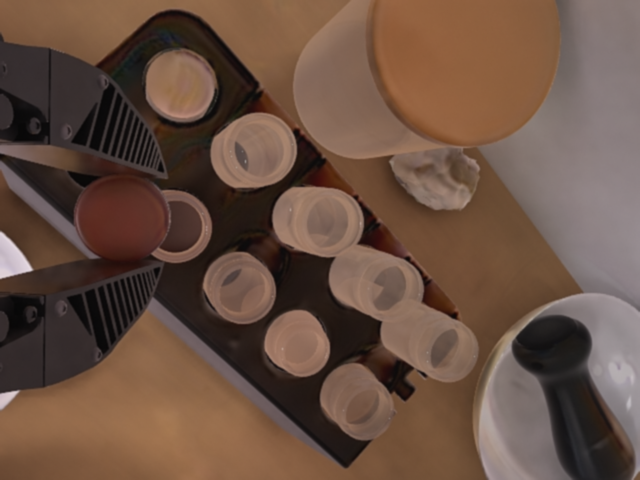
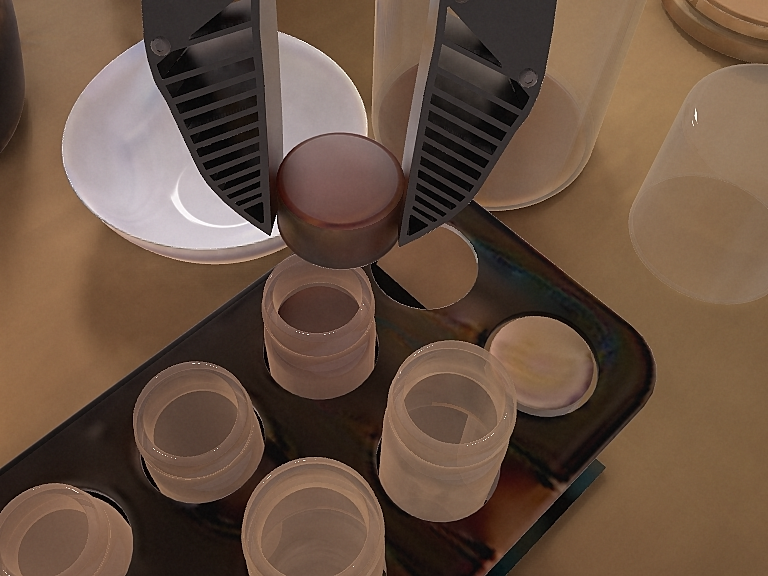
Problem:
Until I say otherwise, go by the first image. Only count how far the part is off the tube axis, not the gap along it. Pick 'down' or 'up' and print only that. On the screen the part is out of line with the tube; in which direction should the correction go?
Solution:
down

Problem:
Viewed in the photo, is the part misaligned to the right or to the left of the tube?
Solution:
Left

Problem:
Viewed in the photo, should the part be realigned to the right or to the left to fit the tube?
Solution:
Right

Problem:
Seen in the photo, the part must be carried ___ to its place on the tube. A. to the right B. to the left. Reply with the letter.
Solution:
A
